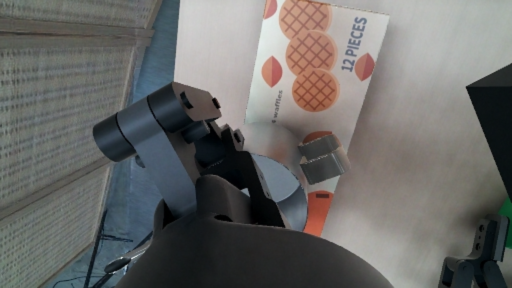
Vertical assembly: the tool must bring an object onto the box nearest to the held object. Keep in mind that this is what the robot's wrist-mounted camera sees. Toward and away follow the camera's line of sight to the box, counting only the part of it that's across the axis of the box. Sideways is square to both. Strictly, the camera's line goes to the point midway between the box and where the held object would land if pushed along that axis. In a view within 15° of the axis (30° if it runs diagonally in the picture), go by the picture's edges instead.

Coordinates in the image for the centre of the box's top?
(290, 151)
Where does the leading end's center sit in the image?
(262, 165)
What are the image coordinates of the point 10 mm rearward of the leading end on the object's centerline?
(260, 169)
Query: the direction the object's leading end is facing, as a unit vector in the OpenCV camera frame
[0.11, -0.23, 0.97]
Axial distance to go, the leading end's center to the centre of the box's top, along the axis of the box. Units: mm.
12 mm
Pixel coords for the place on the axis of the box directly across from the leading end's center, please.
(288, 156)
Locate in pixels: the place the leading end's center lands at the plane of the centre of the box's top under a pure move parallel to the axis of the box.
(265, 160)
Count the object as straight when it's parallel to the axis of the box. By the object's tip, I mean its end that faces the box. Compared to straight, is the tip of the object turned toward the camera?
No
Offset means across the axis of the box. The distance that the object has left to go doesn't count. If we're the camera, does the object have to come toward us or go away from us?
toward us
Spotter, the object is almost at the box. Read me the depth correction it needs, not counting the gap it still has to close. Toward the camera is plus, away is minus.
+17 mm
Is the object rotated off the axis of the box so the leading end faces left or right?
Left
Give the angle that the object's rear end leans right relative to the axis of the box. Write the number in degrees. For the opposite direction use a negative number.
5
